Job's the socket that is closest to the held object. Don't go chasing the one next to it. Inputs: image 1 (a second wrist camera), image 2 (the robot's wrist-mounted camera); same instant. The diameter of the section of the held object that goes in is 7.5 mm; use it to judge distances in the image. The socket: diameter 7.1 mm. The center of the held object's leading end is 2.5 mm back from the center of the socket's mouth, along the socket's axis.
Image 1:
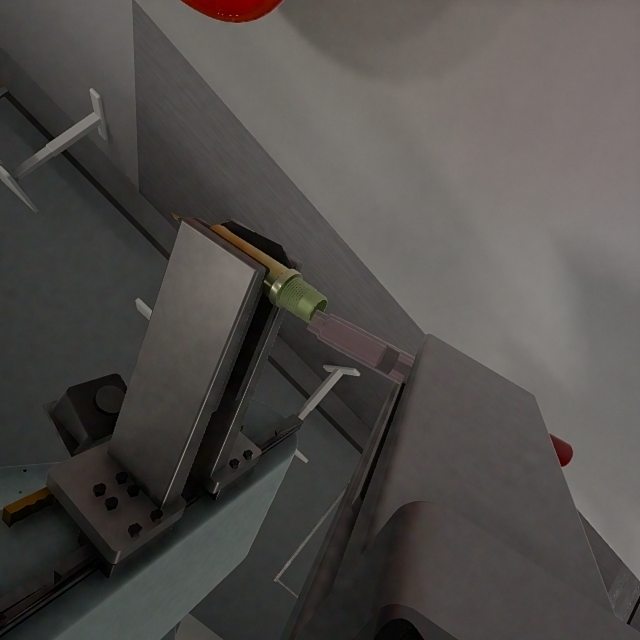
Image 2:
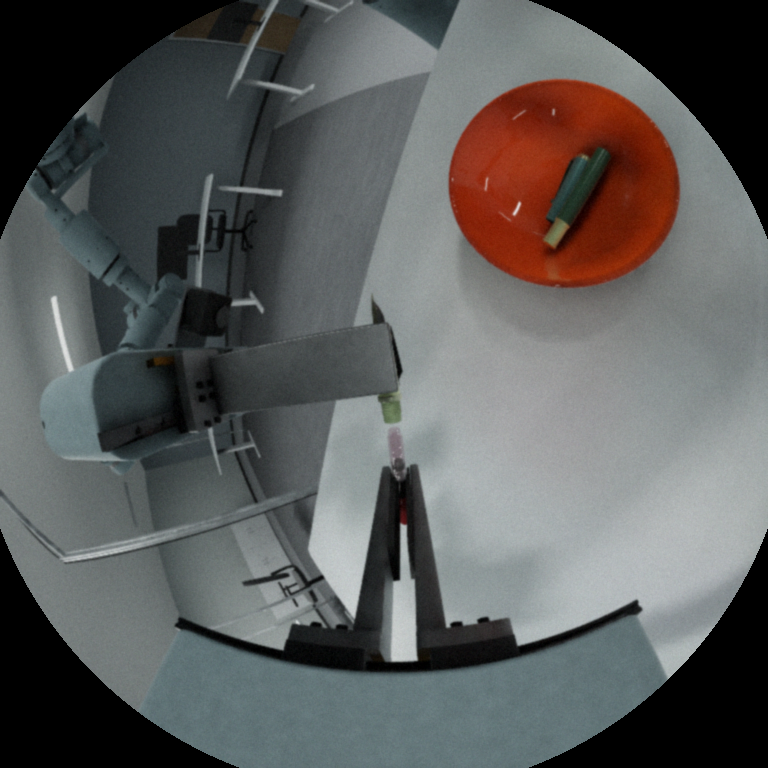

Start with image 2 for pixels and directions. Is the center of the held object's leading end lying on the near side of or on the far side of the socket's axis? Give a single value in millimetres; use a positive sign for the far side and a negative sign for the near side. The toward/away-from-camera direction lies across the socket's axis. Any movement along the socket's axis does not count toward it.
-7.2
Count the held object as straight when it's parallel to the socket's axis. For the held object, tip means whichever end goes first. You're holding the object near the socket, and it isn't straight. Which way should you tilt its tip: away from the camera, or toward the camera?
away
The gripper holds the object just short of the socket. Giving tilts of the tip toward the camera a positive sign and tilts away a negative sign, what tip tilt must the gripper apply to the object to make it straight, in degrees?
-20.6°
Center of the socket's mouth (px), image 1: (318, 311)
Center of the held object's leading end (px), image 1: (311, 319)
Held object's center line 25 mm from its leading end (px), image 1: (400, 367)
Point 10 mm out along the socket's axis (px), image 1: (347, 331)
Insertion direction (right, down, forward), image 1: [-0.76, -0.54, 0.35]
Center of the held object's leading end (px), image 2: (394, 430)
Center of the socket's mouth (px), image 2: (393, 421)
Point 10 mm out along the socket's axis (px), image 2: (395, 441)
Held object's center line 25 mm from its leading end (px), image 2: (398, 469)
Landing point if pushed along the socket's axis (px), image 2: (393, 425)
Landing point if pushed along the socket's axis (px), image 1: (304, 313)
